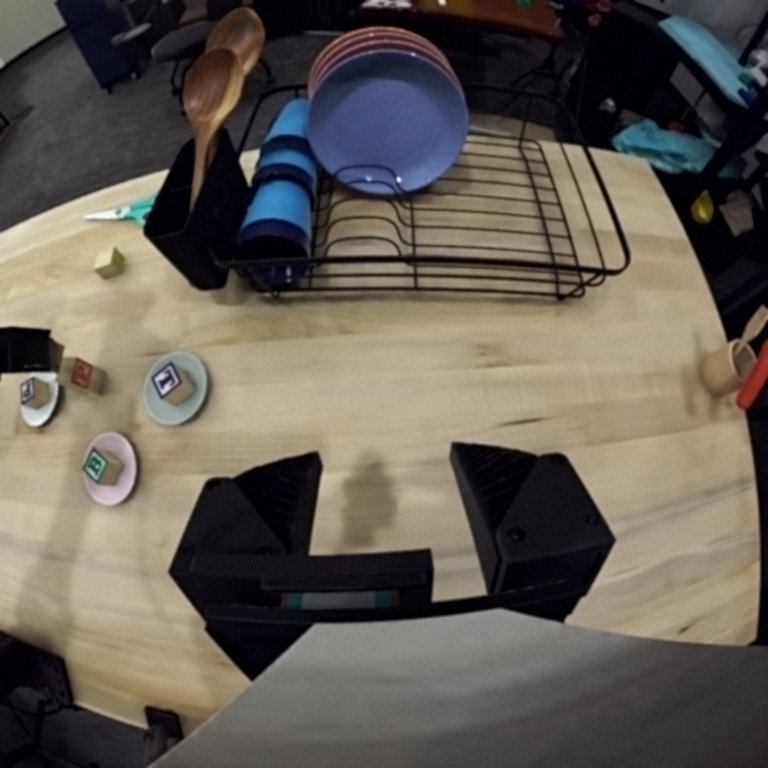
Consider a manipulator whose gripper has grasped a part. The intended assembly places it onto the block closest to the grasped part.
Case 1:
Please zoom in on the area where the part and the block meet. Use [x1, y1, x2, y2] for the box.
[10, 310, 110, 410]
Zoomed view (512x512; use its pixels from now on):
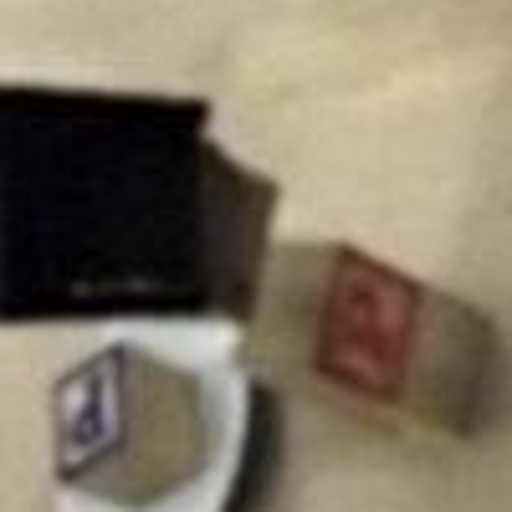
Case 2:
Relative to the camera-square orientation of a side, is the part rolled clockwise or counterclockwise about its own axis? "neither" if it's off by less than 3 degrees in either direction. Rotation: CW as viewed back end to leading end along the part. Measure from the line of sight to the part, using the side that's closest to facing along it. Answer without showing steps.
Counterclockwise
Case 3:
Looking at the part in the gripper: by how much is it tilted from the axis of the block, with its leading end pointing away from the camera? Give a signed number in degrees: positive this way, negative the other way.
2
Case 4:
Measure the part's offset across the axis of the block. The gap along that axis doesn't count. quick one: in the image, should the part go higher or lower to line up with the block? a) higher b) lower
b
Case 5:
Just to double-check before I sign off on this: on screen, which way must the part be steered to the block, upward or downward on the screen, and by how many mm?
Downward, 3 mm
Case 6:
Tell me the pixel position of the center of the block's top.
[283, 302]
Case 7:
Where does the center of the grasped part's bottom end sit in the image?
[223, 256]
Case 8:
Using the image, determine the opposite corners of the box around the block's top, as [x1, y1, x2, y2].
[227, 238, 342, 369]
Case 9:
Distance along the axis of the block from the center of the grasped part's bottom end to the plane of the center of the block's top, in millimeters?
19 mm
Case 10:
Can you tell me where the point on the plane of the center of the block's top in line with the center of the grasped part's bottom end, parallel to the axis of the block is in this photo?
[281, 286]
